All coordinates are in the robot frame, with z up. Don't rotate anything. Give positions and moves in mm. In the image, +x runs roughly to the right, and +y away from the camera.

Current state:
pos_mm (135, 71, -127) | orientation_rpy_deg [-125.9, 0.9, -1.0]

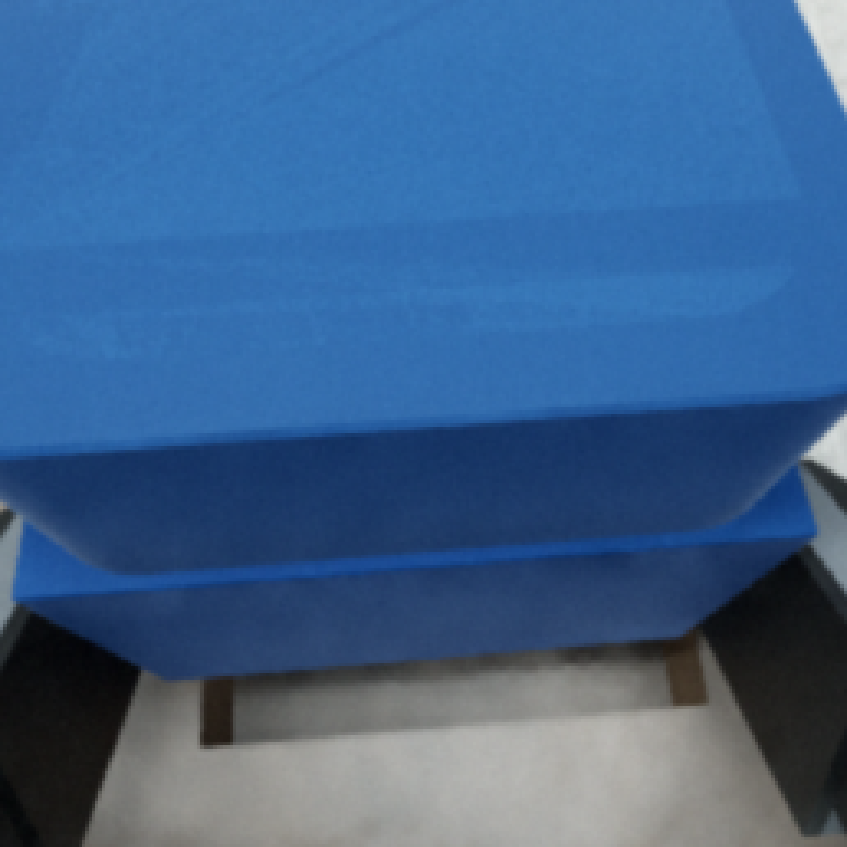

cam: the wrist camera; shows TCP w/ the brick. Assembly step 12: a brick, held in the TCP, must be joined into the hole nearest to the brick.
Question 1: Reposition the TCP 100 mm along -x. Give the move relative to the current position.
(-100, 0, 0)
